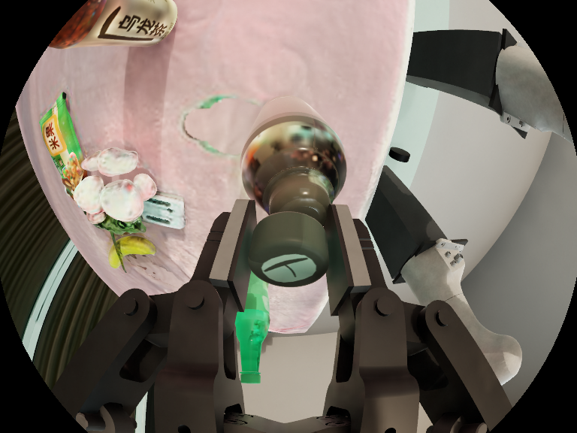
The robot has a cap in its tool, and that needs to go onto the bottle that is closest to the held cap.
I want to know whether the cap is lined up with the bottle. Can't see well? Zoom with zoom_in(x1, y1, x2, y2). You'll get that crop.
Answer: zoom_in(230, 170, 350, 290)
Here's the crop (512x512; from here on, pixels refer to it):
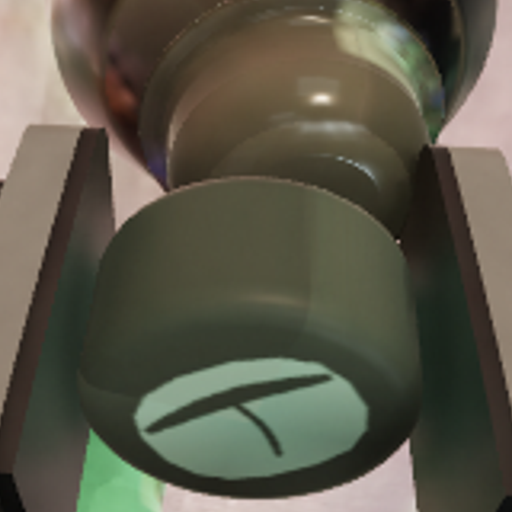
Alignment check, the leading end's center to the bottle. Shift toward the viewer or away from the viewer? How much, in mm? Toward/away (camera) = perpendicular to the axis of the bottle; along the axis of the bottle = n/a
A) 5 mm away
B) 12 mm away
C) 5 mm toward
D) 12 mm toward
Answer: C
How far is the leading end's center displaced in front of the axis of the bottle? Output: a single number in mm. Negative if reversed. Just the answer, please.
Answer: -5
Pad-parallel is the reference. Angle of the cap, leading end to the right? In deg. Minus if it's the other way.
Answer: 0
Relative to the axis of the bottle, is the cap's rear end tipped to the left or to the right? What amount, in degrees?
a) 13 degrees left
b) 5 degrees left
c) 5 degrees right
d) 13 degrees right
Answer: b
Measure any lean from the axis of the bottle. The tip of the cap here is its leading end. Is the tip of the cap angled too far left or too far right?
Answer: Too far right
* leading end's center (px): (256, 288)
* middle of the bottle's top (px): (307, 214)
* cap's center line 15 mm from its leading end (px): (253, 421)
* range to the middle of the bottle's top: 8.1 cm
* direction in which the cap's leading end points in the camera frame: [0.02, -0.66, 0.75]
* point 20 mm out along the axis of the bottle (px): (338, 385)
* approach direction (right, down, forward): [-0.07, -0.65, 0.76]
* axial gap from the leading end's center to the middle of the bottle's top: 4 mm
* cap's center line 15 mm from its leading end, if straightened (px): (269, 419)
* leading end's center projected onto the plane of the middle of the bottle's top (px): (253, 258)
